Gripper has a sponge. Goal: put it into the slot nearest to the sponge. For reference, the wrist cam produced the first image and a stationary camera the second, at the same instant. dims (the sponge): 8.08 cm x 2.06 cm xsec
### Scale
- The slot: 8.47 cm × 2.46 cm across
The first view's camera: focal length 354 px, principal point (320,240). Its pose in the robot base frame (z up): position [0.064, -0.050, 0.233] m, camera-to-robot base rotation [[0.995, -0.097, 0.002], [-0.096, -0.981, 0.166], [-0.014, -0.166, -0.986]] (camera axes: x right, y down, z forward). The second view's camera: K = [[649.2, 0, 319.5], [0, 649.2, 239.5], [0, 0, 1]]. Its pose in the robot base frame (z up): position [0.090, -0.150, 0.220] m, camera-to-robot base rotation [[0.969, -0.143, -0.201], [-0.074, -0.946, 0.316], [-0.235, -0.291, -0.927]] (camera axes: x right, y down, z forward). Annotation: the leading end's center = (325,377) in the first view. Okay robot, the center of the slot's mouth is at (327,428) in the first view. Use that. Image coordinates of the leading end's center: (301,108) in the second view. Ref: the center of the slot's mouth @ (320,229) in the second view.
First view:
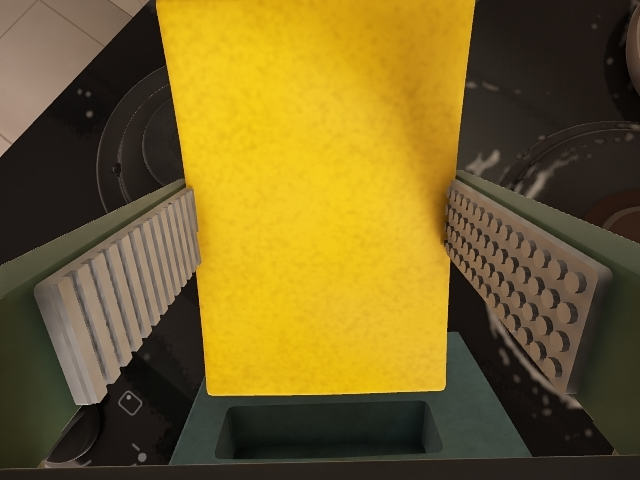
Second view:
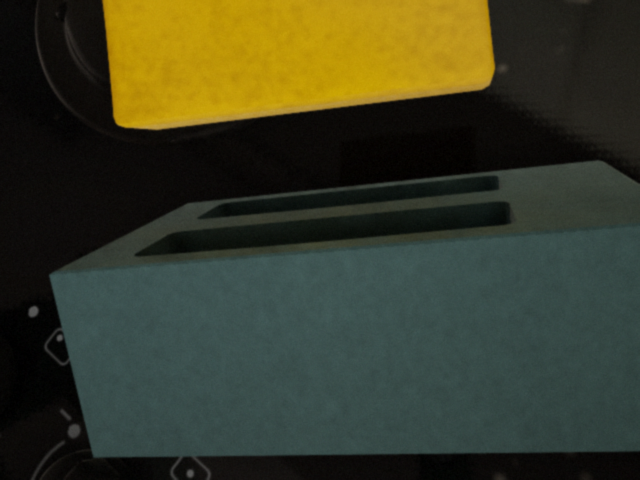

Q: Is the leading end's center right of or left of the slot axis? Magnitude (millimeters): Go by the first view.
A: Left, 0.1 mm
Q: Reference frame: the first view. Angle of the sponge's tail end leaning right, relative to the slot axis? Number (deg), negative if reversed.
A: 1
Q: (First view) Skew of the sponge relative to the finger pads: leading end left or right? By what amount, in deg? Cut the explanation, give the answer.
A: 0°
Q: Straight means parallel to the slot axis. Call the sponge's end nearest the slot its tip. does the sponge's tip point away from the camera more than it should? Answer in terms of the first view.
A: no
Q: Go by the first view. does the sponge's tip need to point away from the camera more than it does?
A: yes
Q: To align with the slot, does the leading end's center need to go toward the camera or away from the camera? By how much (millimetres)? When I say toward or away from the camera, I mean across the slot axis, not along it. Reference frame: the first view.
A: Away, 2.0 mm
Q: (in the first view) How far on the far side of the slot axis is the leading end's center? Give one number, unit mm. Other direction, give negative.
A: -2.0
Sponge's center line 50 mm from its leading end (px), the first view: (321,243)
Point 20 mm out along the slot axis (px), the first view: (326,389)
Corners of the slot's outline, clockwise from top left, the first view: (227,406), (426,400), (446,454), (211,461)
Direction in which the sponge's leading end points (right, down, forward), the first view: [0.03, 0.97, 0.26]
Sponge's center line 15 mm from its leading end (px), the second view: (294,37)
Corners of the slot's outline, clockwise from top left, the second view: (127,258), (172,232), (508,200), (518,224)
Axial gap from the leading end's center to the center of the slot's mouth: 27.4 mm
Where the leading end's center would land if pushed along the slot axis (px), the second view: (318,231)
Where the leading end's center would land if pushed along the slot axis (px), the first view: (327,432)
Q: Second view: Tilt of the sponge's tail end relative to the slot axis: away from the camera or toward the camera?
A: Away
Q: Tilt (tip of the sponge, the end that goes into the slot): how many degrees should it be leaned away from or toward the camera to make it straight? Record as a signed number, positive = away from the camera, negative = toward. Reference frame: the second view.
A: 7°
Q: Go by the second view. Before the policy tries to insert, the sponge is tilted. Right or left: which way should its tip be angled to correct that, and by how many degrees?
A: Right, 2 degrees
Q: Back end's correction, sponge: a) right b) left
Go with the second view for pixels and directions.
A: b
